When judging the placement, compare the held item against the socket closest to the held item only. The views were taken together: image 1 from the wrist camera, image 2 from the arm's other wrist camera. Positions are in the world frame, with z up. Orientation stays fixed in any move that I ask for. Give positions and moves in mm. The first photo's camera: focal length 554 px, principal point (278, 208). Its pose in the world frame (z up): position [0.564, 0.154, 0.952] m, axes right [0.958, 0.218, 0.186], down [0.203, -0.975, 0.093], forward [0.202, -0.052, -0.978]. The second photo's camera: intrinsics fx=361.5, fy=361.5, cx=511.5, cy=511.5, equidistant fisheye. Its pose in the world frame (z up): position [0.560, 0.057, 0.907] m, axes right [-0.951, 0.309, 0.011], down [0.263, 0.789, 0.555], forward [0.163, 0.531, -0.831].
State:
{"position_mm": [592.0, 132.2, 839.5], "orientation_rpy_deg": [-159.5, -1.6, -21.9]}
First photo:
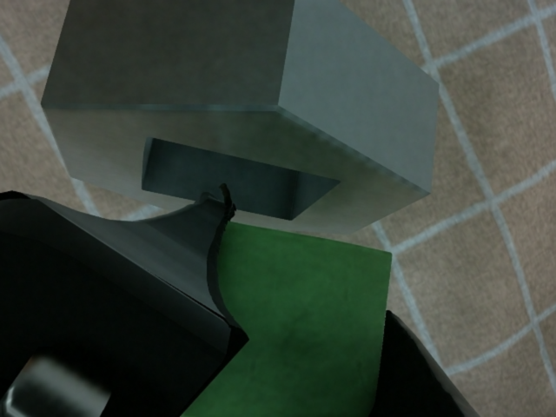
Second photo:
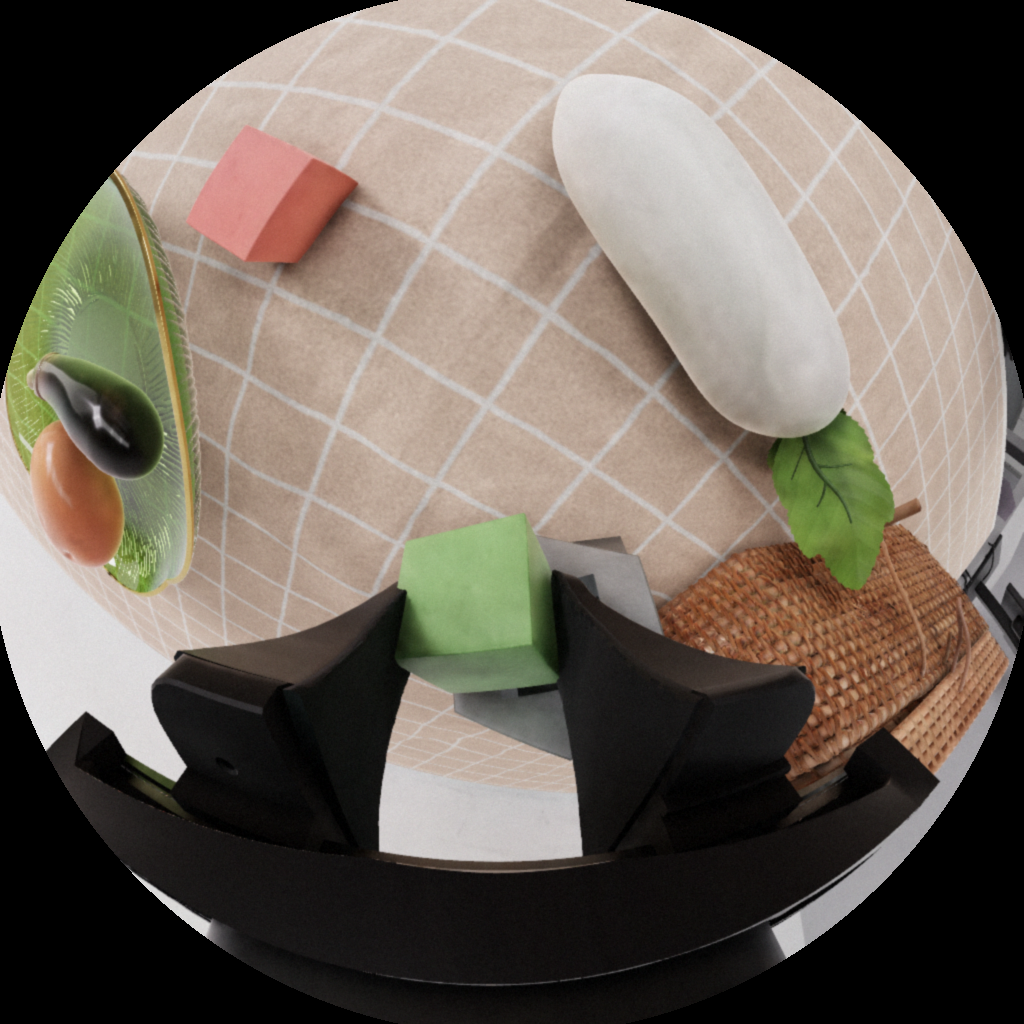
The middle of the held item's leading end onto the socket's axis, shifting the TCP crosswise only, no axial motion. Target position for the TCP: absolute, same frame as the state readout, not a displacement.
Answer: [579.7, 132.1, 839.3]
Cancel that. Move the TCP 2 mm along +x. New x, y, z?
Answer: [594.0, 132.2, 839.5]
